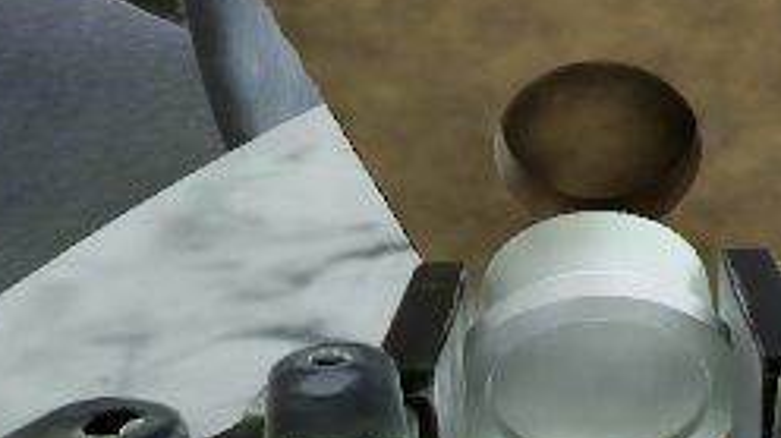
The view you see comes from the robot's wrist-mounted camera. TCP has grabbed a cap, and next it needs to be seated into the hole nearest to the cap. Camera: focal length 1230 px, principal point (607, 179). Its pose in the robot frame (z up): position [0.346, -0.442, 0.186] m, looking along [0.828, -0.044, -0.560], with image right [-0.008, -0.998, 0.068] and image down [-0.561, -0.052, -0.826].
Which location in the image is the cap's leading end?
(594, 295)
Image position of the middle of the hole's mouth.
(598, 152)
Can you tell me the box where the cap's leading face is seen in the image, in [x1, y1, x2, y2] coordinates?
[480, 209, 707, 371]
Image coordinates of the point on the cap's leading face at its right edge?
(708, 293)
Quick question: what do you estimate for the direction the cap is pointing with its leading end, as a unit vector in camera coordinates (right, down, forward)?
[-0.04, -0.64, 0.77]
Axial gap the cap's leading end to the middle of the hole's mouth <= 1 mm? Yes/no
No
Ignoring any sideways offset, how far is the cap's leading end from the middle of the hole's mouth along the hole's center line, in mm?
33.2 mm
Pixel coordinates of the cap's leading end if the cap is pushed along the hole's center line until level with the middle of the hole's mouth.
(595, 152)
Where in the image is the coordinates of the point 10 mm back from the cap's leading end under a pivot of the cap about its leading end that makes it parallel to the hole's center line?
(594, 348)
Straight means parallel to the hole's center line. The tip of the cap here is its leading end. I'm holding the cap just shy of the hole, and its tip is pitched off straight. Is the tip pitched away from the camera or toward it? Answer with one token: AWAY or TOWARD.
TOWARD
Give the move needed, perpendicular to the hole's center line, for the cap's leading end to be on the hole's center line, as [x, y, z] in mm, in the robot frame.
[0.0, -0.5, 0.1]
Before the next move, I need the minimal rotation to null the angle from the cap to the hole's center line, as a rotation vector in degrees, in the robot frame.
[0, 6, -2]
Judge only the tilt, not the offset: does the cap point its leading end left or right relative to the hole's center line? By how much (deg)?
2° left
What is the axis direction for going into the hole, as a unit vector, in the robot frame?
[1.00, 0.00, 0.00]
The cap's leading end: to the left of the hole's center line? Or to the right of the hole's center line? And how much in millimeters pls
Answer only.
0.5 mm left
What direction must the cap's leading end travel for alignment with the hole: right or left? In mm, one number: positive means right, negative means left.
0.5
